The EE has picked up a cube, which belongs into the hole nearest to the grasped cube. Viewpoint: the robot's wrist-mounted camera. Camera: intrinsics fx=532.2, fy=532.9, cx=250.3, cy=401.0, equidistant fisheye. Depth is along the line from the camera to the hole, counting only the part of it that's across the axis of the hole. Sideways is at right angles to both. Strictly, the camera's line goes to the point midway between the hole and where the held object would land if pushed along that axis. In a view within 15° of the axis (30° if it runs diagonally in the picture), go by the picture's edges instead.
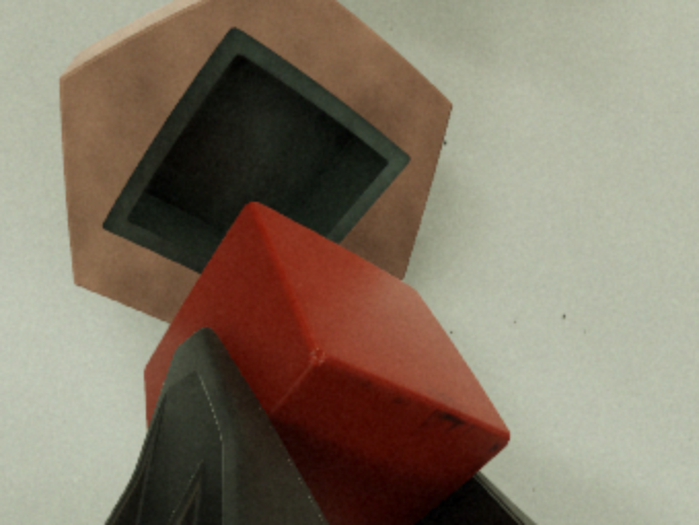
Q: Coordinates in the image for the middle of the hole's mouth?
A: (260, 186)
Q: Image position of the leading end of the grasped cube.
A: (280, 326)
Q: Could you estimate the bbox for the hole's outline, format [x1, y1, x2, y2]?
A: [125, 52, 389, 295]
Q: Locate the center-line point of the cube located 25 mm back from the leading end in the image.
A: (306, 399)
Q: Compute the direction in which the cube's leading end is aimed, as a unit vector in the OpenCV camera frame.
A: [-0.18, -0.70, 0.69]
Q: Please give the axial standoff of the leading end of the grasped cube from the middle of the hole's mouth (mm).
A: 29
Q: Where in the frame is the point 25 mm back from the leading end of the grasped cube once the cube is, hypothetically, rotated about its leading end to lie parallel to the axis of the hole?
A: (307, 400)
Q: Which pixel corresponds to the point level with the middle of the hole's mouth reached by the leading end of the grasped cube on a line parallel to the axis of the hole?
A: (257, 265)
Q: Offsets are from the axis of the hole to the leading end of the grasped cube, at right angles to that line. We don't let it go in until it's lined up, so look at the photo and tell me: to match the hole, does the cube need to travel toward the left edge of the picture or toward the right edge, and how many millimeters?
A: Toward the right edge, 9 mm
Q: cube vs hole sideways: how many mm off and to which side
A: 9 mm, left
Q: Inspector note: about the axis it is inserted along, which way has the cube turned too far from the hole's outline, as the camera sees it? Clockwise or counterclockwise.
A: counterclockwise
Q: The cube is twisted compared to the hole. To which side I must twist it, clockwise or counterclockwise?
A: Clockwise
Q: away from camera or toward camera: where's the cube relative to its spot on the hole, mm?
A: away from camera, 22 mm
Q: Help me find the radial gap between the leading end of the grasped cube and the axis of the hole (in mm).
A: 24
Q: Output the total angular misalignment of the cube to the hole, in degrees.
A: 0
